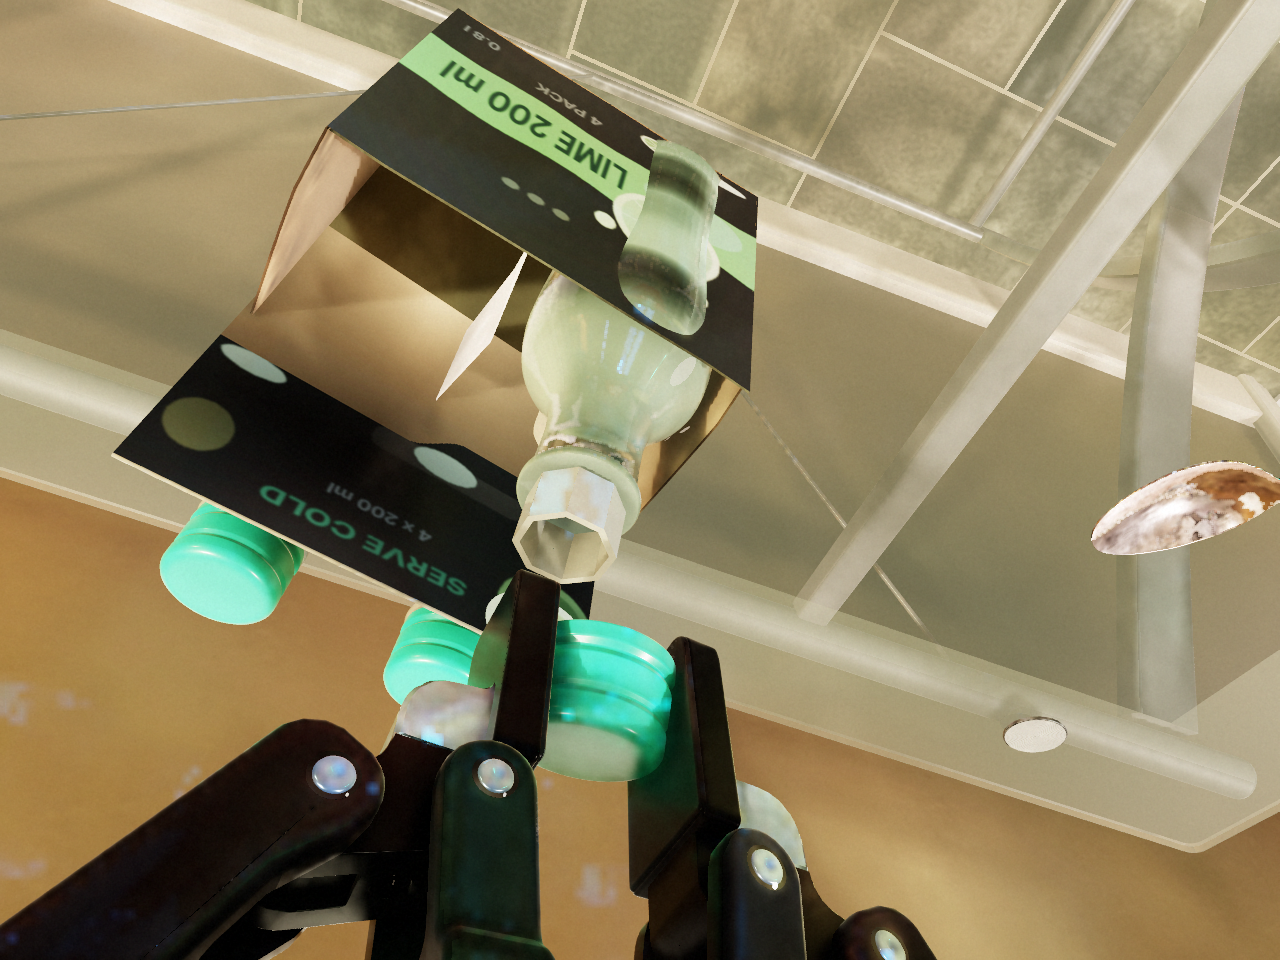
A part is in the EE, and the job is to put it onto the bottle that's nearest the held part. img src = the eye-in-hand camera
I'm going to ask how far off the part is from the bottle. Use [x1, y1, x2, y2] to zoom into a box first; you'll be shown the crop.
[400, 370, 860, 830]
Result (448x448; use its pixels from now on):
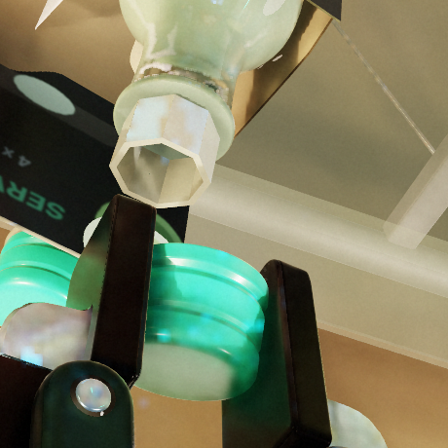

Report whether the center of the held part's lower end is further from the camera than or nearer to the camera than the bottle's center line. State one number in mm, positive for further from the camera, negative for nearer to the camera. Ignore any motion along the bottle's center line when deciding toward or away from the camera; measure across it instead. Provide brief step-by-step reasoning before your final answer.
Leading end at (195, 280), bottle at (159, 174)
Gap along the axis ≈ 27.3 mm
Pushed straight on, it lands at (218, 169)
Its miss has a component of 18.4 px nearer to the camera
Scale that way ≈ 3.43 px/mm
Offset = 18.4 / 3.43 = 5.4 mm
Answer: -5.4

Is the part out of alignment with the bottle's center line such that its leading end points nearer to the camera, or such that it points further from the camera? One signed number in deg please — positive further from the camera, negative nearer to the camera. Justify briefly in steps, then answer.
Leading end at (195, 280)
10 mm back along its center line: (184, 334)
If it were straight, that would be at (185, 329)
The difference has a component of 5.3 px further from the camera
At about 3.39 px/mm, that's 5.3 / 3.39 = 1.6 mm
Its back end leans asin(1.6 / 10) = 9° that way, so its leading end points nearer to the camera
Answer: -9

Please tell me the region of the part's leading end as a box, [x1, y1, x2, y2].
[122, 241, 269, 315]

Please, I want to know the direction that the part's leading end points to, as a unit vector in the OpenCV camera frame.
[0.15, -0.76, 0.63]

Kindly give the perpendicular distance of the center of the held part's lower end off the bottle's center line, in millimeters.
12.3
